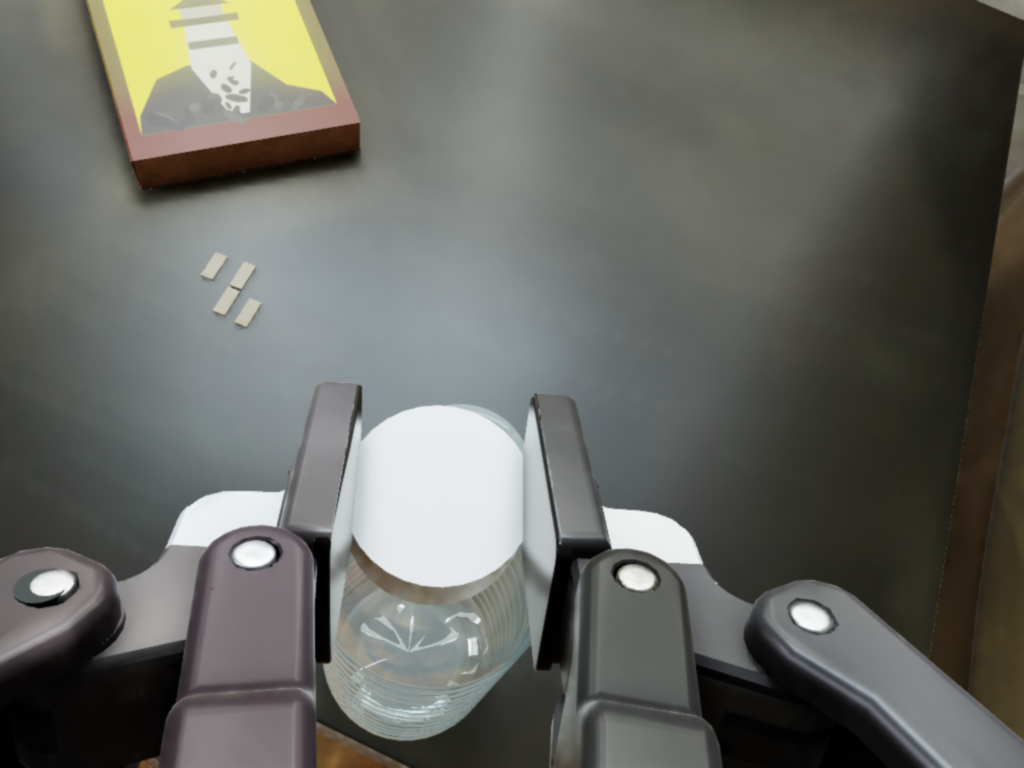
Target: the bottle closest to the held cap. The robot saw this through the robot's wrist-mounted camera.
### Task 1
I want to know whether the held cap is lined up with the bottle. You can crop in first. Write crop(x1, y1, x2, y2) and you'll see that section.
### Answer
crop(150, 268, 650, 768)
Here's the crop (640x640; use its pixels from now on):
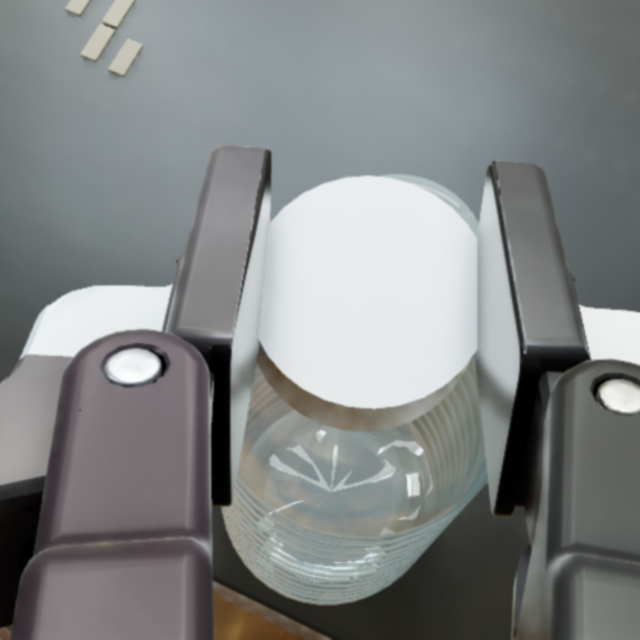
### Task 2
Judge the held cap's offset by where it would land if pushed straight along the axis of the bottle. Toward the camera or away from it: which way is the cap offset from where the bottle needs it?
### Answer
Toward
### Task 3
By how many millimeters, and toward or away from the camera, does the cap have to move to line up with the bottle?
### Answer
13.3 mm away from the camera.
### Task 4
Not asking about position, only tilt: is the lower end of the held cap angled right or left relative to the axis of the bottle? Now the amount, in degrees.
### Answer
0 deg
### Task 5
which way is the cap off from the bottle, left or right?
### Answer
left
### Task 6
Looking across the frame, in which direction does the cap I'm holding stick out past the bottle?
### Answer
To the left.
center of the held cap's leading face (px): (363, 317)
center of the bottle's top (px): (400, 253)
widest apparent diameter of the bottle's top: 178 px
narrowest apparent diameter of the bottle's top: 164 px
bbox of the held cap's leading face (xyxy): [249, 213, 475, 431]
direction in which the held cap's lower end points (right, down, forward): [-0.15, 0.45, 0.88]
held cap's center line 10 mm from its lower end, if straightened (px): (370, 291)
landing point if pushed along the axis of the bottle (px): (359, 336)
